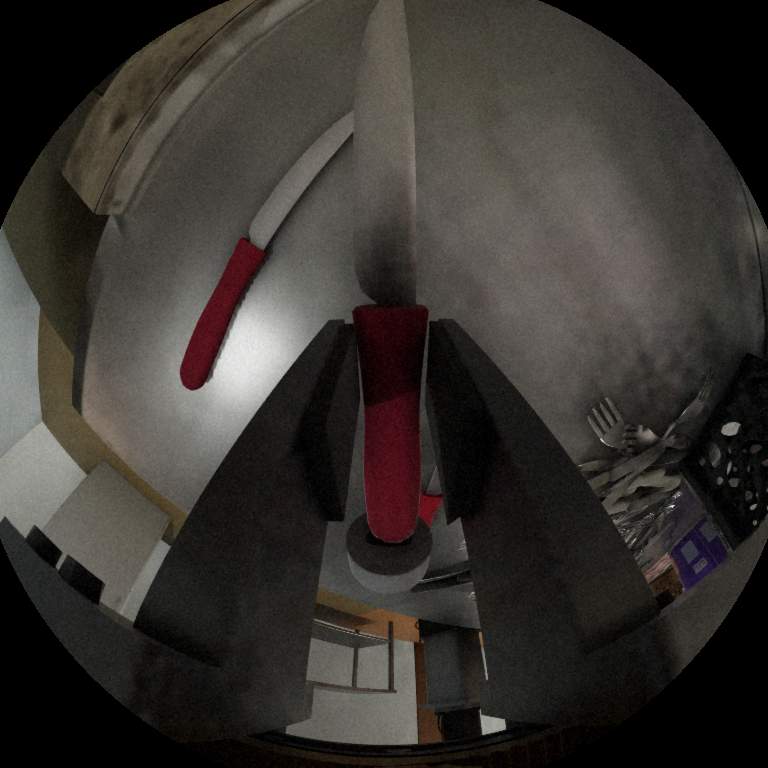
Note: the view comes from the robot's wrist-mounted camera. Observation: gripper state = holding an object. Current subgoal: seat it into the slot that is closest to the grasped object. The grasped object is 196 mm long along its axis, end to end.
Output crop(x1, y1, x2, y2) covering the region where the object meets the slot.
crop(290, 380, 510, 600)
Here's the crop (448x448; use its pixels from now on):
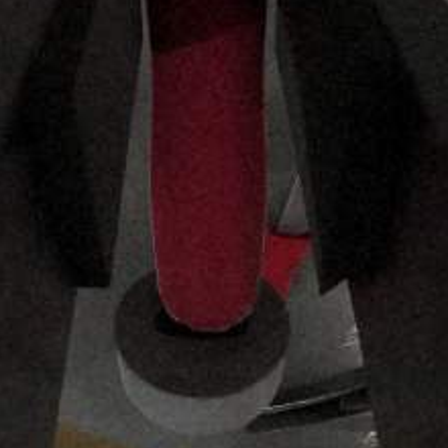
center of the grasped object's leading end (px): (208, 322)
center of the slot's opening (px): (201, 322)
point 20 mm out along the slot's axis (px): (202, 270)
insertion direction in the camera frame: [0.01, 0.90, 0.43]
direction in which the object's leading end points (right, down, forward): [0.02, 0.87, 0.50]
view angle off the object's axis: 29.2 degrees
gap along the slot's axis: 4.3 mm
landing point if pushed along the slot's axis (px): (208, 332)
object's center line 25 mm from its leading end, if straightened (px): (210, 251)
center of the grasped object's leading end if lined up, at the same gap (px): (201, 312)

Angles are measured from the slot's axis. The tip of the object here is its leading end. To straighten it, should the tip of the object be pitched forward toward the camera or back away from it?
The tip should be pitched forward toward the camera.

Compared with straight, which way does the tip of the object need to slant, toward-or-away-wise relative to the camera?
Toward the camera

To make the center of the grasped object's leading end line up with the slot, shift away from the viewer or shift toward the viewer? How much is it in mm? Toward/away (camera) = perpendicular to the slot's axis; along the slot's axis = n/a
2.7 mm away

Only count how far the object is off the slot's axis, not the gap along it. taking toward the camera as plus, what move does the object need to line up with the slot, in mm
-2.7 mm

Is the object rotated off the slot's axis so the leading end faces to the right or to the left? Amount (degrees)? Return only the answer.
0.4 degrees right
